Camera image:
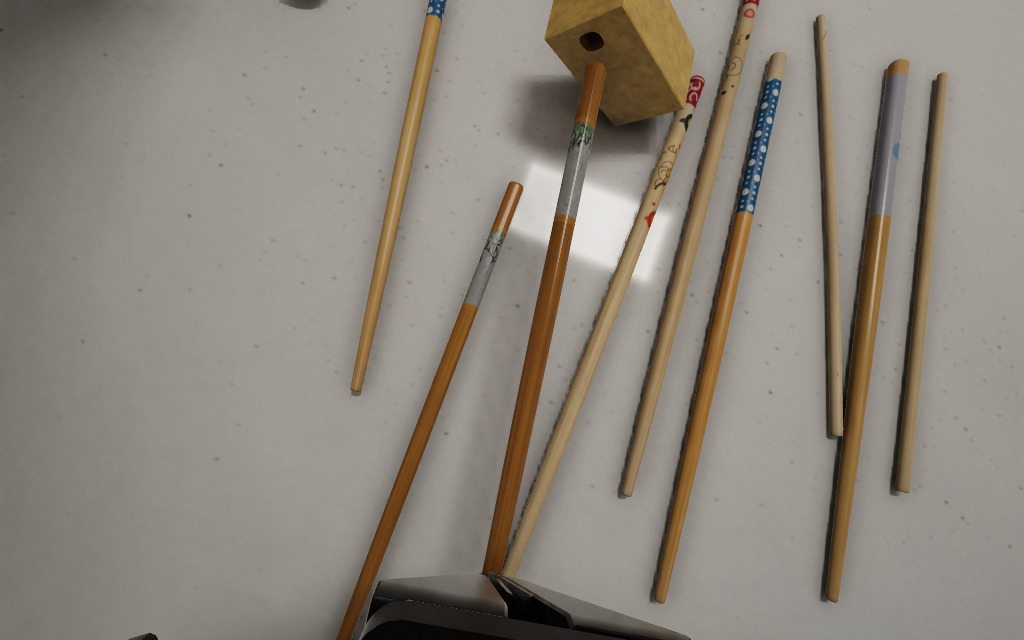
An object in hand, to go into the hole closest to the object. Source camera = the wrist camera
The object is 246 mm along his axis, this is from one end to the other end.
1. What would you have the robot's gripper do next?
Shift the object 3.5 mm left. Then push it straight in.
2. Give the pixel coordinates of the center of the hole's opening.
[591, 41]
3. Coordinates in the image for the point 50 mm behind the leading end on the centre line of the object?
[568, 202]
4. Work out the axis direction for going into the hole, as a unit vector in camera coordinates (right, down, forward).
[0.22, -0.96, 0.15]
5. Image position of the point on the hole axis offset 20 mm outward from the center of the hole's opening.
[580, 92]
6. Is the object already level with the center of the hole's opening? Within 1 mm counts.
no
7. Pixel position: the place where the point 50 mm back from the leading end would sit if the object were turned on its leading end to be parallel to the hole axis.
[567, 200]
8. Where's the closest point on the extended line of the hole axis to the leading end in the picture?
[586, 67]
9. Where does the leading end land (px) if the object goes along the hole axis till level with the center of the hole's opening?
[601, 42]
